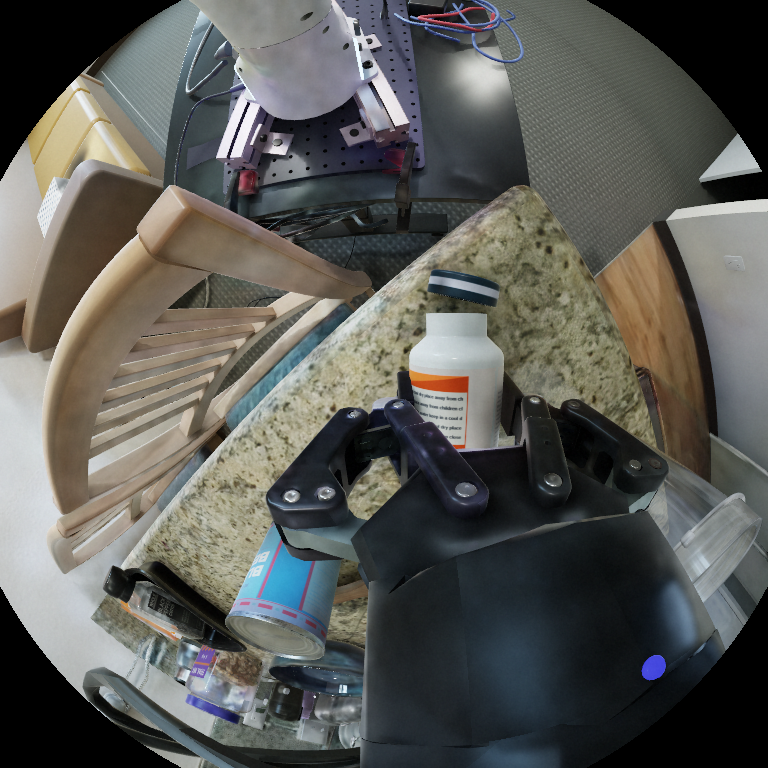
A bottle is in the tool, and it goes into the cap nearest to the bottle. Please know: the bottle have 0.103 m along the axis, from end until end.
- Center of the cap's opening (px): (461, 299)
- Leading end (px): (456, 313)
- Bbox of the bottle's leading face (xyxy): [426, 312, 486, 314]
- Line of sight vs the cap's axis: 89 deg
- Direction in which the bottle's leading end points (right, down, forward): [-0.03, -0.98, -0.21]
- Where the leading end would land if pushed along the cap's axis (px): (459, 298)
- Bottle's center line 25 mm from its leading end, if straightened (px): (446, 359)
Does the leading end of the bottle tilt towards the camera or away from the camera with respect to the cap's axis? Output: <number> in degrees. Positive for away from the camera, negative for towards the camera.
3
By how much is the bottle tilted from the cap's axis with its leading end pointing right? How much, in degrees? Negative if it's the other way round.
-13
